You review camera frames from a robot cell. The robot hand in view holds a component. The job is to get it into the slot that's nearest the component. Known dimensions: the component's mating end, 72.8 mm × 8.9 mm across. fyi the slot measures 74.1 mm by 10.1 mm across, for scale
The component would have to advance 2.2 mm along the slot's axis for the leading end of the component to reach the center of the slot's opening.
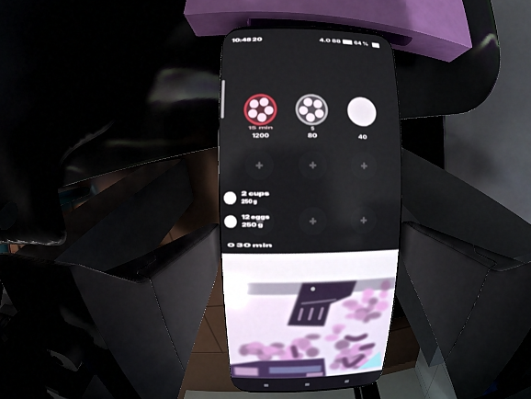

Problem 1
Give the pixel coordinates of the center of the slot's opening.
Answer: (332, 29)
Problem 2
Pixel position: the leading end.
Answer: (309, 28)
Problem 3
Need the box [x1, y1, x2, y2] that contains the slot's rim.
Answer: [247, 18, 411, 45]
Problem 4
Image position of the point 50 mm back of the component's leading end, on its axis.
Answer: (312, 141)
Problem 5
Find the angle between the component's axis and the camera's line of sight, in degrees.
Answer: 58°
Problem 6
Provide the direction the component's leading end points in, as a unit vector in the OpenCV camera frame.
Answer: [-0.01, -1.00, -0.07]
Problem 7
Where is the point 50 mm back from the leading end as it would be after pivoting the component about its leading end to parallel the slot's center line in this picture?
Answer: (305, 140)
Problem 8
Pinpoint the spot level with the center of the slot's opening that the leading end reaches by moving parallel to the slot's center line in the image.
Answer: (309, 24)
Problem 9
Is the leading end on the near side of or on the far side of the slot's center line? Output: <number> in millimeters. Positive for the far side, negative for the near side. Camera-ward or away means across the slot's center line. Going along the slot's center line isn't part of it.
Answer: -3.3
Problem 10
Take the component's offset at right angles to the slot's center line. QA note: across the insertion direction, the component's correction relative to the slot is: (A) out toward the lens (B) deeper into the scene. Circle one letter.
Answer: B
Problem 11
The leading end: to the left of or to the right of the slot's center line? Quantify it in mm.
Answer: left, 10.2 mm
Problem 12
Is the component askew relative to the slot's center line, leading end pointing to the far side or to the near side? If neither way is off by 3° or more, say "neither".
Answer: neither
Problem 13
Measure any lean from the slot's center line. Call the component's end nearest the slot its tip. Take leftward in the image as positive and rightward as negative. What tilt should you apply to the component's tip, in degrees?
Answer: -3°
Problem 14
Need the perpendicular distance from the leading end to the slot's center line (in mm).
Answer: 10.7 mm
